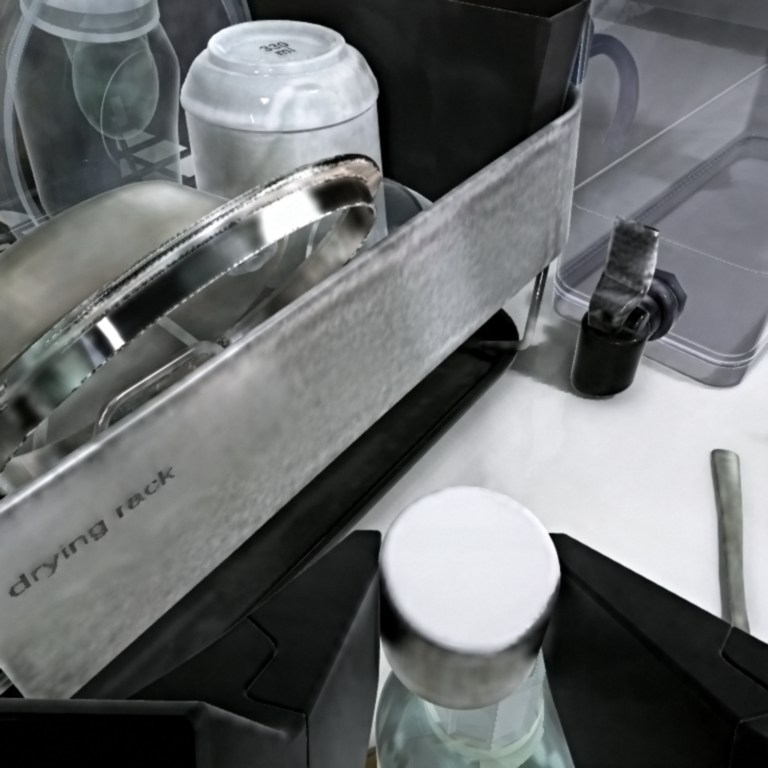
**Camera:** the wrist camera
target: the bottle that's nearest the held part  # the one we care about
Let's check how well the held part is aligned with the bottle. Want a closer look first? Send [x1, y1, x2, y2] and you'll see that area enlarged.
[290, 438, 620, 768]
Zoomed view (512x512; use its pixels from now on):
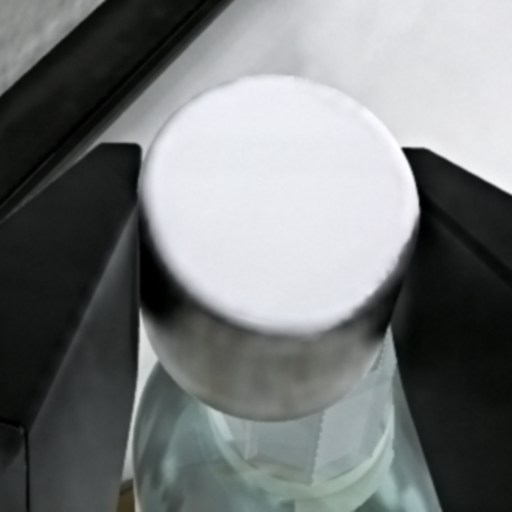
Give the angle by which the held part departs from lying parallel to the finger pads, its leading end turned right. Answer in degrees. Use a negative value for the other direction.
1
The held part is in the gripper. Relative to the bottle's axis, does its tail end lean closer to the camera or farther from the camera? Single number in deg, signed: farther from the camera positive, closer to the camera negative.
-7
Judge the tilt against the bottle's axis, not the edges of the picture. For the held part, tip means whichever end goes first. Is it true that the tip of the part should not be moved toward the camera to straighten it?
No
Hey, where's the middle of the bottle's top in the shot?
(313, 315)
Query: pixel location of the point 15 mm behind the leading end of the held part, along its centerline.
(273, 223)
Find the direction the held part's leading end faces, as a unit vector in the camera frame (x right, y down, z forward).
[0.02, 0.65, 0.76]
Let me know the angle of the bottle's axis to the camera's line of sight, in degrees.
29
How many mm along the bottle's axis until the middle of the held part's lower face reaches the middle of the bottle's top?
3.6 mm
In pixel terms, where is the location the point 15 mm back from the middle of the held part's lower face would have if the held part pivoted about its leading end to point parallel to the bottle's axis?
(270, 203)
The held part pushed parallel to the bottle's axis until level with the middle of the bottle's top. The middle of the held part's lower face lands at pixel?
(260, 314)
